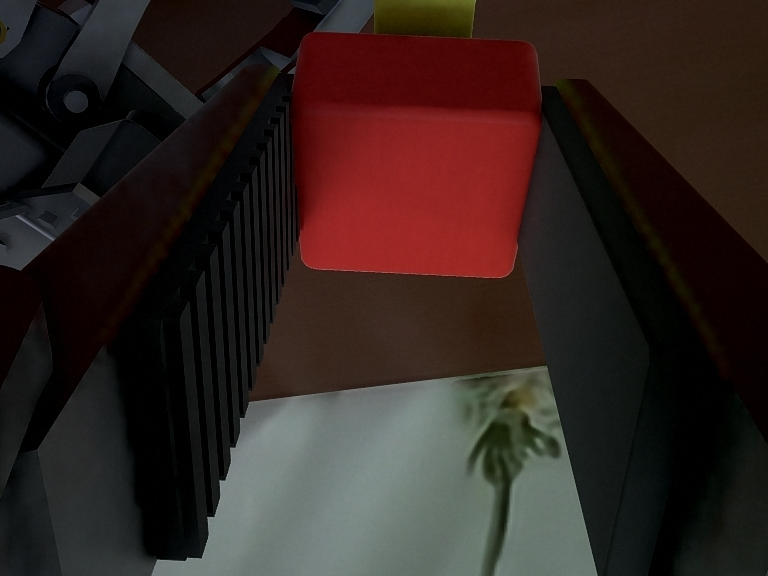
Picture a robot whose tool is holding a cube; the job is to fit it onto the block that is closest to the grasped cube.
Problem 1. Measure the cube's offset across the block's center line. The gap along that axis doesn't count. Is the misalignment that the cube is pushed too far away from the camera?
Yes
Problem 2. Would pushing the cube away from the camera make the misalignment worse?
Yes
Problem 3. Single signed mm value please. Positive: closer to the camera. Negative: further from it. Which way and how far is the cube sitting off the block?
-2.5
